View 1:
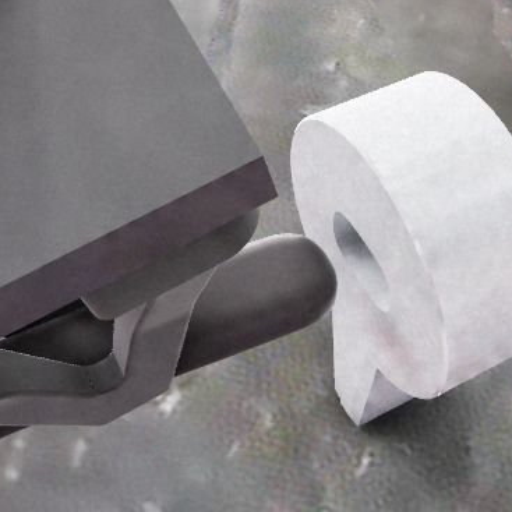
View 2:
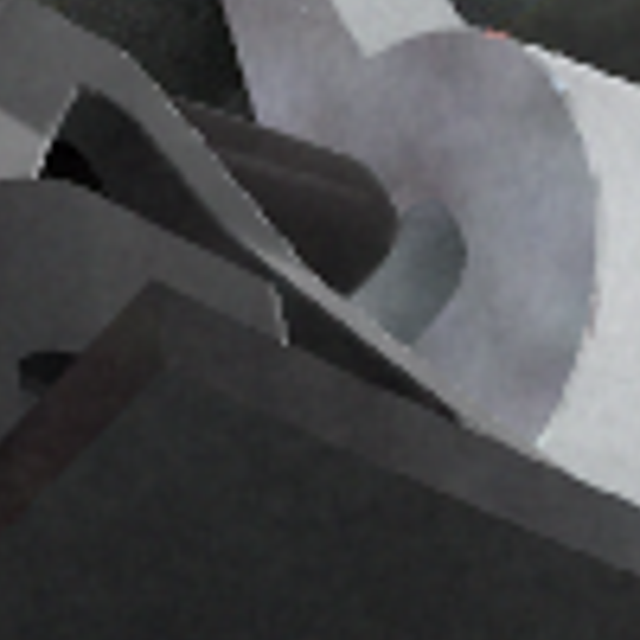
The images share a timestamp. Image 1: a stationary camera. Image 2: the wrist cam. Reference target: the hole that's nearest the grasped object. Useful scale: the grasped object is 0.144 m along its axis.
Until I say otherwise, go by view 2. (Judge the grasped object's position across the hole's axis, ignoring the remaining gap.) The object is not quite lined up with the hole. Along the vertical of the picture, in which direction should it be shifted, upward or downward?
Downward

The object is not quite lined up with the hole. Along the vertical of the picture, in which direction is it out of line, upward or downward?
Upward

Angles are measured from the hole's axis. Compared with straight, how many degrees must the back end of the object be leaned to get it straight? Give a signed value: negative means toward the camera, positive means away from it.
+4°

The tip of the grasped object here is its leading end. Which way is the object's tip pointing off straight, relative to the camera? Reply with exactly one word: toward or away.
away
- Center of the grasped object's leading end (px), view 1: [329, 265]
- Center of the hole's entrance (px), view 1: [361, 261]
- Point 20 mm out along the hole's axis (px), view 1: [266, 303]
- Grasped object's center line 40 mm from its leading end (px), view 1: [126, 341]
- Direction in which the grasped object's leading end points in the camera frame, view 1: [0.86, -0.32, 0.39]
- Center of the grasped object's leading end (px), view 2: [367, 256]
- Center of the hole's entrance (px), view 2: [394, 291]
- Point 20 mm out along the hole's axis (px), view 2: [246, 249]
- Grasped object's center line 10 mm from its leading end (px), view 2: [297, 234]
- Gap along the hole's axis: 5 mm
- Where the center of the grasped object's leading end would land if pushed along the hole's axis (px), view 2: [405, 267]
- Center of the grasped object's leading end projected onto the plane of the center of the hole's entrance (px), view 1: [353, 255]

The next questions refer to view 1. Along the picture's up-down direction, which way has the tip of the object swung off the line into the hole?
Downward

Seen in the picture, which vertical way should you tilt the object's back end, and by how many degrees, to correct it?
Down, 3°
